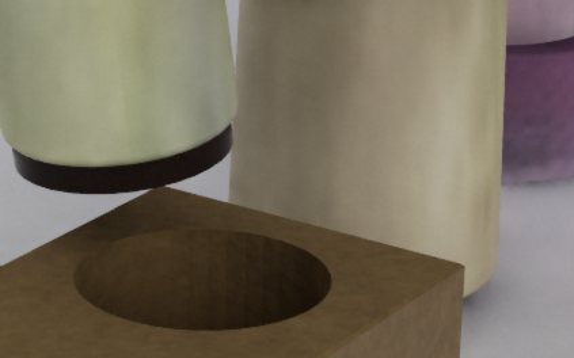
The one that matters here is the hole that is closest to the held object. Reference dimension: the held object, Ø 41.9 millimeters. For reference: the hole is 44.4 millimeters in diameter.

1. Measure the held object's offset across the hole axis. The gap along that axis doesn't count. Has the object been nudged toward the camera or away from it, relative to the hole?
Away from it

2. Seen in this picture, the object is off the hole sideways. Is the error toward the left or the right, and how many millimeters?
Toward the left, 14.0 mm

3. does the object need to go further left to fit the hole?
no

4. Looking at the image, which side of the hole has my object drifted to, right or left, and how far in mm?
Left, 14.0 mm

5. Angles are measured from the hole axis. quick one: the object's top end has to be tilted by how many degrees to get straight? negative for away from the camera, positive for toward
-1.8°

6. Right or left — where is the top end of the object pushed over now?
It is pushed over to the left.

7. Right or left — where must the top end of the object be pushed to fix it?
It must be pushed to the right.
